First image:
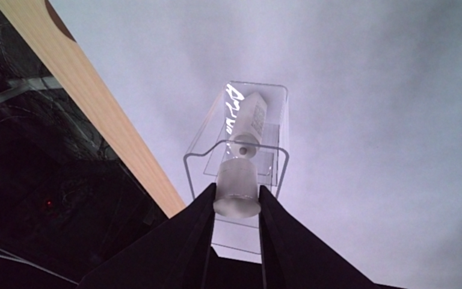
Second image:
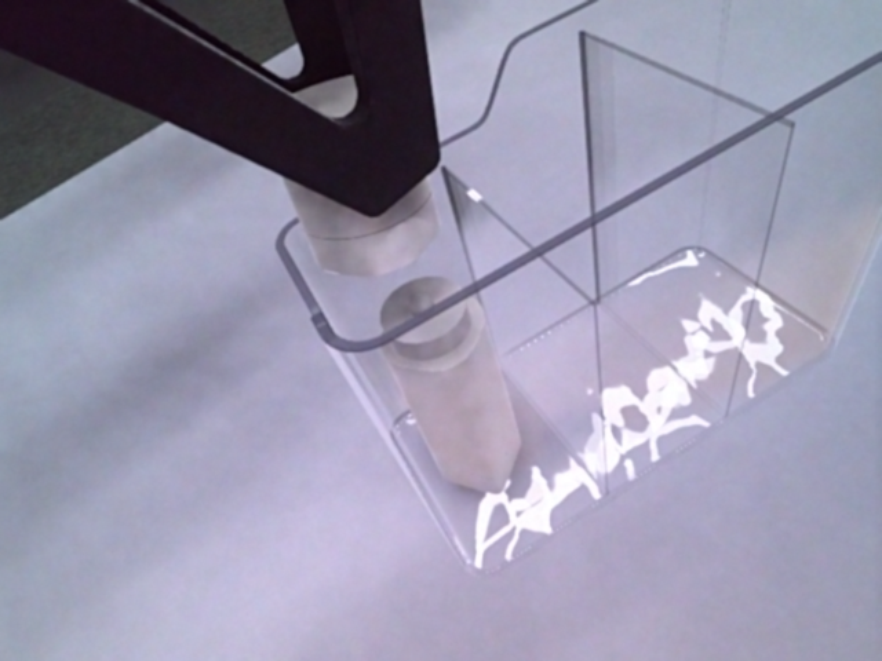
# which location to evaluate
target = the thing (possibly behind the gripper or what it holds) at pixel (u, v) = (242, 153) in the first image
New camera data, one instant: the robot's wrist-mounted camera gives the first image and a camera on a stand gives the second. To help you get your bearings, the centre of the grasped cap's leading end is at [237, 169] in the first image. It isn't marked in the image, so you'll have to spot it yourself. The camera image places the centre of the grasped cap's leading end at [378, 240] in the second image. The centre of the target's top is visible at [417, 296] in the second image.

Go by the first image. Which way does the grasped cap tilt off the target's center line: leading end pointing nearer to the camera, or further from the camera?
Nearer
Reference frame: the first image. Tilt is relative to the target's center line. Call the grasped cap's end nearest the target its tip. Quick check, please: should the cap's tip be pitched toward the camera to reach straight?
No
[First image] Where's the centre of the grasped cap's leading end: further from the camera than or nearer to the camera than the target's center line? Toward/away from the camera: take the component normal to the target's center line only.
Nearer
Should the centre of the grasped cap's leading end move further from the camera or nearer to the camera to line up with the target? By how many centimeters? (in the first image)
Further, 0.3 cm
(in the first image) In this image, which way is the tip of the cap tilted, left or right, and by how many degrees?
Left, 10 degrees
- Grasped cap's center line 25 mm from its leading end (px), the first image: [236, 207]
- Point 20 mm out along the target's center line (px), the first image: [236, 175]
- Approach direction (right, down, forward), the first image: [0.21, -0.66, 0.72]
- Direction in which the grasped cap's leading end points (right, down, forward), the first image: [0.06, -0.74, 0.67]
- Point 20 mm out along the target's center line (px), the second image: [389, 223]
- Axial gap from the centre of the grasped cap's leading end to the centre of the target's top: 1.8 cm
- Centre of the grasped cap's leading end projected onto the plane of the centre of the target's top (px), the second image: [404, 303]
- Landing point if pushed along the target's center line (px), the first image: [242, 150]
